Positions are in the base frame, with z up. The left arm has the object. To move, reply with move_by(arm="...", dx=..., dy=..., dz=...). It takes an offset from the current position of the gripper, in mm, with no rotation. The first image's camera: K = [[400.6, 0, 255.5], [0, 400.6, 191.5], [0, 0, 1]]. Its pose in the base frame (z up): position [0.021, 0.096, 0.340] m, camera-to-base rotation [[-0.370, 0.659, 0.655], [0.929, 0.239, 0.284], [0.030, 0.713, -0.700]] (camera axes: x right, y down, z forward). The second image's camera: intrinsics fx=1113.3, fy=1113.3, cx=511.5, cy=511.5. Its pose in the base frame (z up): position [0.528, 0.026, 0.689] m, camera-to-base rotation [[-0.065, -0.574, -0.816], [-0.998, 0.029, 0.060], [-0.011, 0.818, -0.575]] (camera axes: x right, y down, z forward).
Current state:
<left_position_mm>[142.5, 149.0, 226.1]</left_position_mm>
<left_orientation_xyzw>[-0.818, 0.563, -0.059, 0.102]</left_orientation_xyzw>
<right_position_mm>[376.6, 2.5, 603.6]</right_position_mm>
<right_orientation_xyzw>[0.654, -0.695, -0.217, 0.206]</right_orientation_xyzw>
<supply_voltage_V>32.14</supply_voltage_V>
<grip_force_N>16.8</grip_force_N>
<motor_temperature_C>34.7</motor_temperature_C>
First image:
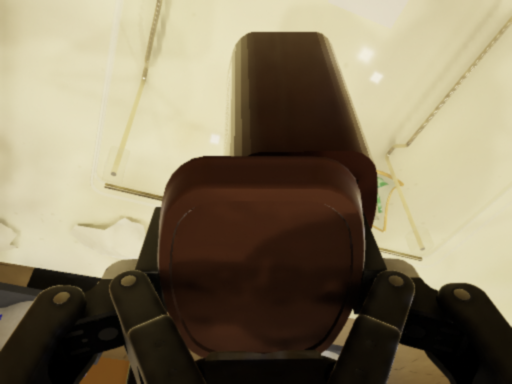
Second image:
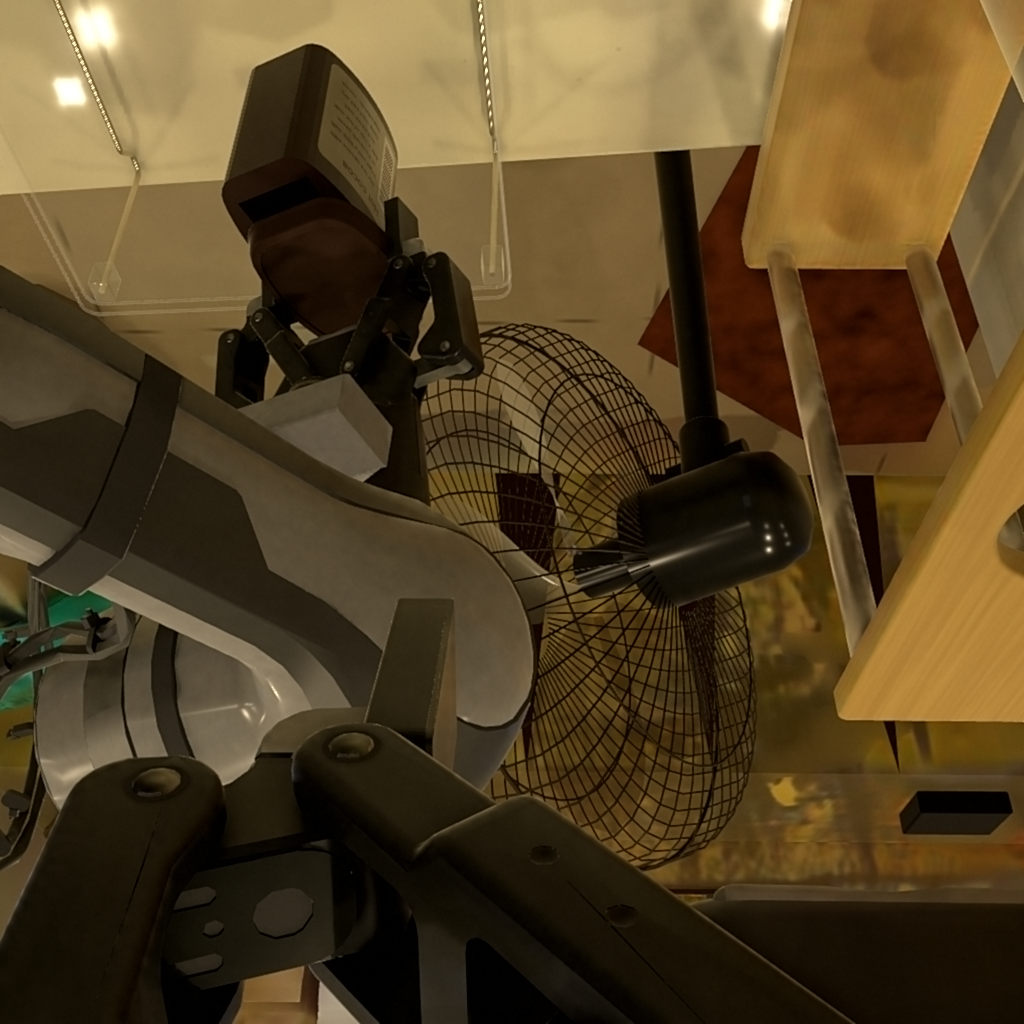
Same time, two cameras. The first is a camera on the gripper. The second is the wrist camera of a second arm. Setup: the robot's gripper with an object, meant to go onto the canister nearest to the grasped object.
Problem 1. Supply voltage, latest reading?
32.14 V
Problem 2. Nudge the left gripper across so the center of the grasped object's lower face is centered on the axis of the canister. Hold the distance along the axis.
move_by(arm="left", dx=4.9, dy=19.7, dz=0.0)
